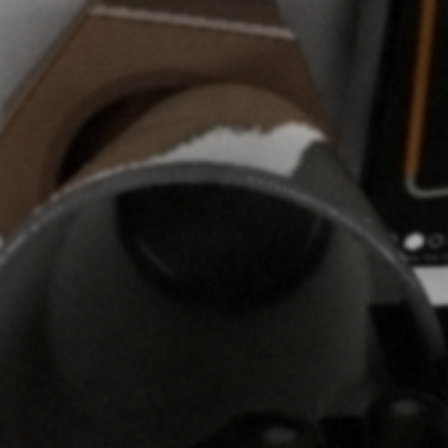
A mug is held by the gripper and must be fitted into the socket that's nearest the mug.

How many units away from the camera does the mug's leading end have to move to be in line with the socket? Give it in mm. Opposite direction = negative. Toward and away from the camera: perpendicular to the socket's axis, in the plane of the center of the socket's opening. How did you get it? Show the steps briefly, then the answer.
Leading end at (226, 200), socket at (169, 201)
Gap along the axis ≈ 14.5 mm
Pushed straight in, it lands at (224, 187)
Its miss has a component of 15.7 px towards the camera
Scale that way ≈ 3.08 px/mm
Offset = 15.7 / 3.08 = 5.1 mm
Answer: 5.1
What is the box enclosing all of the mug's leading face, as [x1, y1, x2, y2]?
[109, 83, 343, 308]
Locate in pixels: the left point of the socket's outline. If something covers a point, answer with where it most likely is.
(54, 199)
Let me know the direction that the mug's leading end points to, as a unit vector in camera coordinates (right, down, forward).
[0.02, -0.26, 0.96]
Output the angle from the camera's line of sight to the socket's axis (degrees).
16°
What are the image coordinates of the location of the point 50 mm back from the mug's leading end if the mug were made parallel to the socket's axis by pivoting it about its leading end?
(231, 256)
